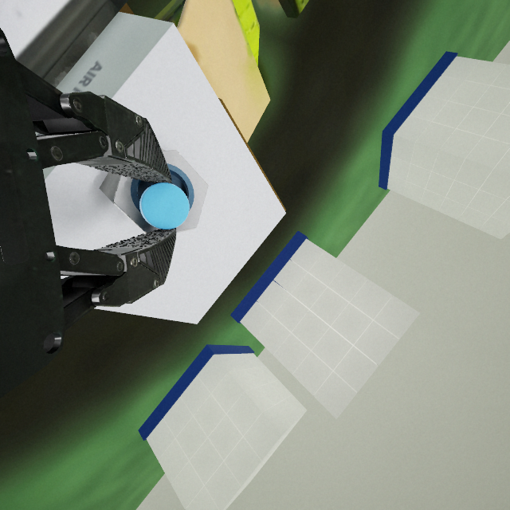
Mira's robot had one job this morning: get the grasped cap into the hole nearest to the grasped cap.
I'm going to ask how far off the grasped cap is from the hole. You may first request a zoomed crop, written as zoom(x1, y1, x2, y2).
zoom(90, 120, 240, 270)
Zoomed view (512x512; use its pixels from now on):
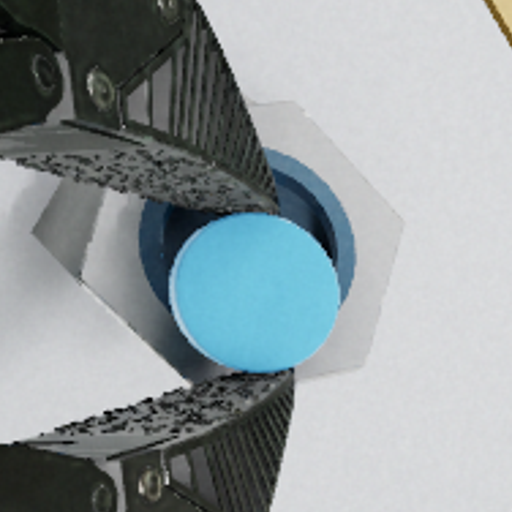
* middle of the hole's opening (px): (251, 247)
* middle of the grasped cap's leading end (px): (252, 294)
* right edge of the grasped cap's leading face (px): (330, 299)
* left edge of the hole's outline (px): (159, 239)
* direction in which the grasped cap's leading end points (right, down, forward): [-0.42, -0.16, 0.90]
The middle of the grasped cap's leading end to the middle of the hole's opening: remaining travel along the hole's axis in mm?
Unclear from nearly end-on: about 0 to 17 mm. A side view would settle it.
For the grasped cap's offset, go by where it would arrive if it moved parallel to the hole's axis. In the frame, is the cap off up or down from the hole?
down
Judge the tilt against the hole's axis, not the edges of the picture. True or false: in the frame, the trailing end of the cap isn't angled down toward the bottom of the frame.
False
